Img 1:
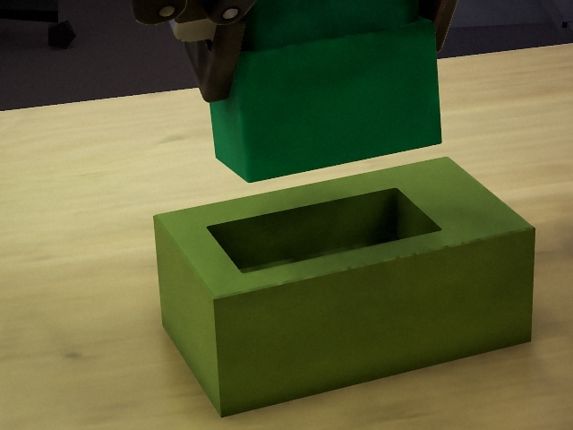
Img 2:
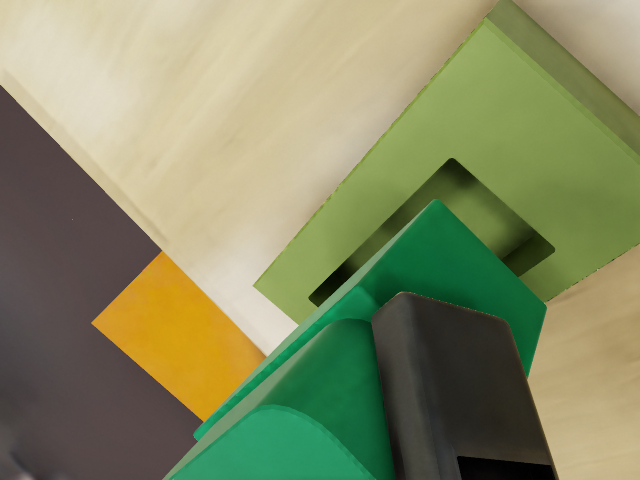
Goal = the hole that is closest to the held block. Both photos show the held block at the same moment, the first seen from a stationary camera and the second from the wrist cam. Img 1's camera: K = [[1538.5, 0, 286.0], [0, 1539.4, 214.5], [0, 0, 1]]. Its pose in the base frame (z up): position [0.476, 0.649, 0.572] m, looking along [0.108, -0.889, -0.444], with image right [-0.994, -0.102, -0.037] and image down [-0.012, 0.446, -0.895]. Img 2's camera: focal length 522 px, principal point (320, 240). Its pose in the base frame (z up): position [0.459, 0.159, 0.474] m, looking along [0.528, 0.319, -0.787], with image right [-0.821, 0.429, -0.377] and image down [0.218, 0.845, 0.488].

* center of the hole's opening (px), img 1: (323, 228)
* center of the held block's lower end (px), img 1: (328, 150)
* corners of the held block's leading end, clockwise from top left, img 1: (214, 157), (400, 120), (443, 143), (248, 183)
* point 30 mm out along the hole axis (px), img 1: (320, 139)
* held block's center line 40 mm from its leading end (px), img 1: (316, 21)
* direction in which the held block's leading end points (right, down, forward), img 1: [0.09, 0.94, 0.33]
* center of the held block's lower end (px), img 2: (394, 327)
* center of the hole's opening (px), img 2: (415, 277)
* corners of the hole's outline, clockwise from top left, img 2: (306, 298), (451, 156), (557, 250), (388, 367)
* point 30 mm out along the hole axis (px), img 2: (385, 347)
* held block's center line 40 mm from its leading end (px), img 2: (310, 447)
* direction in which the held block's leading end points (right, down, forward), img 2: [0.48, -0.40, 0.78]
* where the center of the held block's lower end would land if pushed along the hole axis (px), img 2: (418, 269)
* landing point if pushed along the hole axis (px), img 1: (330, 225)

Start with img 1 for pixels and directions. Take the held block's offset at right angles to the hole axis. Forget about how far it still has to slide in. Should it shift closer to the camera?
Yes

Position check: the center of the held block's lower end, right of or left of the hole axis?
right

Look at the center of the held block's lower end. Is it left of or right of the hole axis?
right

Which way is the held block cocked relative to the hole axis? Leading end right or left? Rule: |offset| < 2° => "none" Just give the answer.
right

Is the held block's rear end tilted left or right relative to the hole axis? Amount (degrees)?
left, 3°

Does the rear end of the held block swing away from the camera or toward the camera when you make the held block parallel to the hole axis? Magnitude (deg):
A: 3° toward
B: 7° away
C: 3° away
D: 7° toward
D

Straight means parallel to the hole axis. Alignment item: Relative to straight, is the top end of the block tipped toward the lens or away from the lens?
The top end is tipped 7° away from the lens.
